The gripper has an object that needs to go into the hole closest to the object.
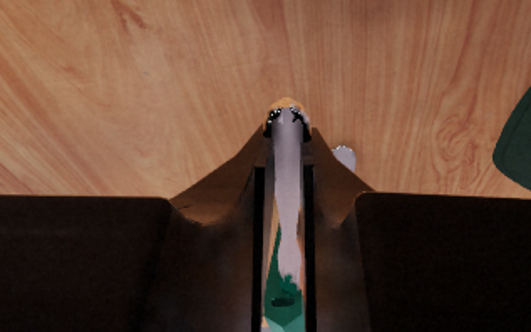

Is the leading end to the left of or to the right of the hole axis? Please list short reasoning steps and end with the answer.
Leading end at [290, 296], hole at [282, 302]
Gap along the axis ≈ 3.5 mm
Pushed straight in, it lands at [290, 298]
Its miss has a component of 8.7 px to the right
Scale that way ≈ 1.62 px/mm
Offset = 8.7 / 1.62 = 5.4 mm
So: Right

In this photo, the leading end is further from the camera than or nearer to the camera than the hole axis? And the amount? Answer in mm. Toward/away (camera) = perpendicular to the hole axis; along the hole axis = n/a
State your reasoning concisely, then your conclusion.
Leading end at [290, 296], hole at [282, 302]
Gap along the axis ≈ 3.5 mm
Pushed straight in, it lands at [290, 298]
Its miss has a component of 0.6 px further from the camera
Scale that way ≈ 1.75 px/mm
Offset = 0.6 / 1.75 = 0.3 mm
So: Further, 0.3 mm

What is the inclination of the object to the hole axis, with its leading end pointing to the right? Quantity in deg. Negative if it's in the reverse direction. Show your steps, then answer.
Leading end at [290, 296]
50 mm back along its center line: [289, 269]
If it were straight, that would be at [281, 265]
The difference has a component of 7.3 px to the right
At about 1.89 px/mm, that's 7.3 / 1.89 = 3.9 mm
Its rear end leans asin(3.9 / 50) = 4° that way, so its leading end points to the left
So: -4

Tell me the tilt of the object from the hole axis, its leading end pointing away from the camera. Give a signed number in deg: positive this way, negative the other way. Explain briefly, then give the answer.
Leading end at [290, 296]
50 mm back along its center line: [289, 269]
If it were straight, that would be at [281, 265]
The difference has a component of 6.3 px nearer to the camera
At about 1.94 px/mm, that's 6.3 / 1.94 = 3.2 mm
Its rear end leans asin(3.2 / 50) = 4° that way, so its leading end points further from the camera
So: 4

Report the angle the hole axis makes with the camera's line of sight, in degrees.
17°

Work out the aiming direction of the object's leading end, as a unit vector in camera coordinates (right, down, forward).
[0.02, 0.70, 0.71]
